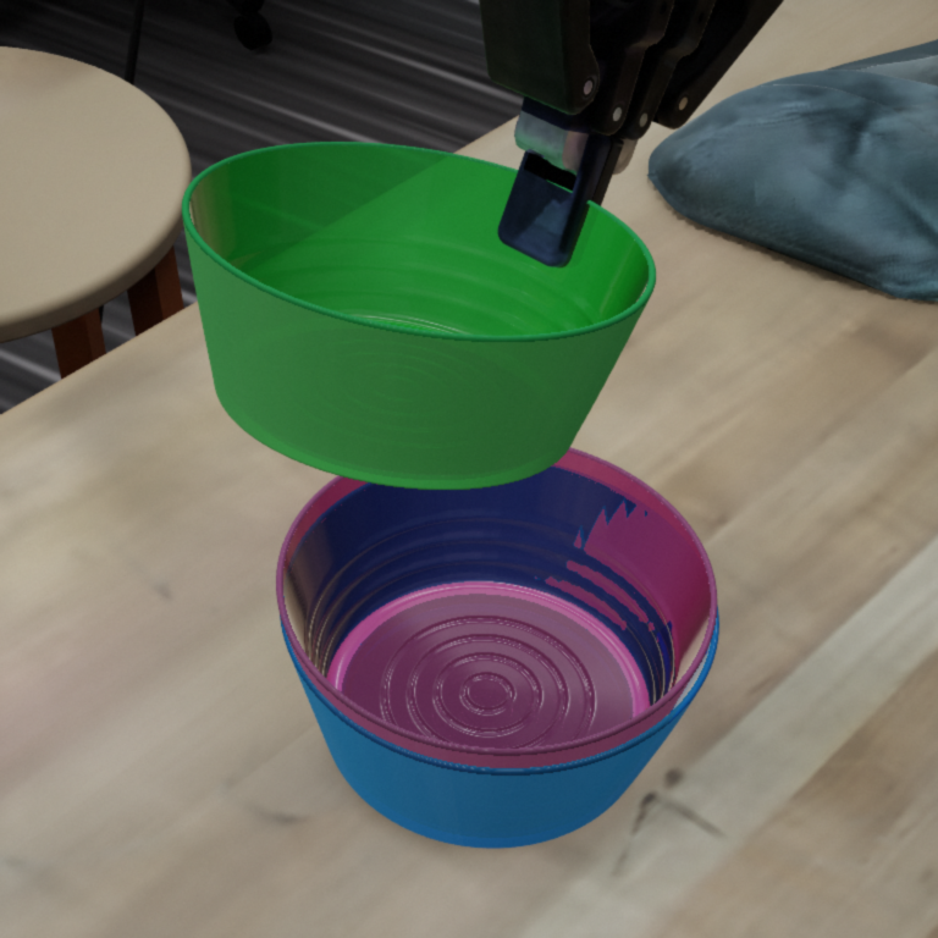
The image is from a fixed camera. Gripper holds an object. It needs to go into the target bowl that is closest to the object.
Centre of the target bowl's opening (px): (496, 580)
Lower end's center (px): (395, 405)
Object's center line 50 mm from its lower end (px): (424, 228)
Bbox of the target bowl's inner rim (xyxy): [283, 438, 708, 746]
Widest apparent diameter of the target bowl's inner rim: 426 px
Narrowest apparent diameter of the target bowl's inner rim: 306 px
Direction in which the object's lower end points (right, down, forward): [-0.17, 0.86, 0.48]
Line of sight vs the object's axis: 63°
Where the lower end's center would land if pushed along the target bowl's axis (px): (390, 528)
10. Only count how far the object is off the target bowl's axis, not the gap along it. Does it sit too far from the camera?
Yes.
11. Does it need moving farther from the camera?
No.
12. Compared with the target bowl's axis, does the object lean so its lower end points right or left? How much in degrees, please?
Left, 6°
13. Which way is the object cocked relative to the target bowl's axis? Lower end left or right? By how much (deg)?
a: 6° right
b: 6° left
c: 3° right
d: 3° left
b
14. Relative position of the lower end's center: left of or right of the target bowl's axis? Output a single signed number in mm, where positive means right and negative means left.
-29.6
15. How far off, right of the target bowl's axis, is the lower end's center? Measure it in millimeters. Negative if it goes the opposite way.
-29.6
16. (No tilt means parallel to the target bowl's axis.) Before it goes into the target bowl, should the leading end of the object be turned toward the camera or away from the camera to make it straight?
away
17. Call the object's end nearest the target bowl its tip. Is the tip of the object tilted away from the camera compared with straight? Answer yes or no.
no
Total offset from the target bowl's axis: 34.4 mm
